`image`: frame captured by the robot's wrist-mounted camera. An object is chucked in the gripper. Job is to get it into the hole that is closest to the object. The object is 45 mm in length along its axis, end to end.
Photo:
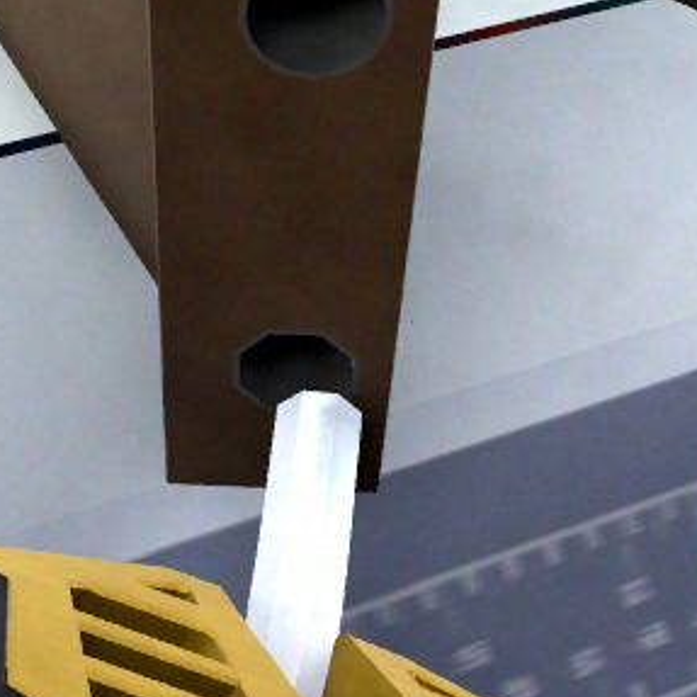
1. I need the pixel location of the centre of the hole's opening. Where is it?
(295, 373)

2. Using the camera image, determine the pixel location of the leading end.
(319, 420)

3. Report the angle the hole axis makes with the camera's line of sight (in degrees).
48 deg

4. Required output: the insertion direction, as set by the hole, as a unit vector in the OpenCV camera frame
[0.10, -0.79, 0.61]

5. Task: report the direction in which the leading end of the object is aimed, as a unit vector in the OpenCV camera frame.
[0.21, -0.78, 0.59]

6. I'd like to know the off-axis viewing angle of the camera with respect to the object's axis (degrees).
50 deg

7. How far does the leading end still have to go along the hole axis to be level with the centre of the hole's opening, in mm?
4.1 mm

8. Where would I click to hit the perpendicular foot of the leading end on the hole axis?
(294, 406)

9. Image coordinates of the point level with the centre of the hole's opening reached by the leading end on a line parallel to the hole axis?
(320, 386)

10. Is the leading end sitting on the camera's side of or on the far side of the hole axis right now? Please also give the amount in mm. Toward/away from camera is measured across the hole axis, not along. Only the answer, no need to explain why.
Far side, 1.9 mm

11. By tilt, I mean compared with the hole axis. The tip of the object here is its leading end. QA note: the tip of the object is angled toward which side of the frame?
Right

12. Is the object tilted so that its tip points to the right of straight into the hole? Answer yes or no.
yes
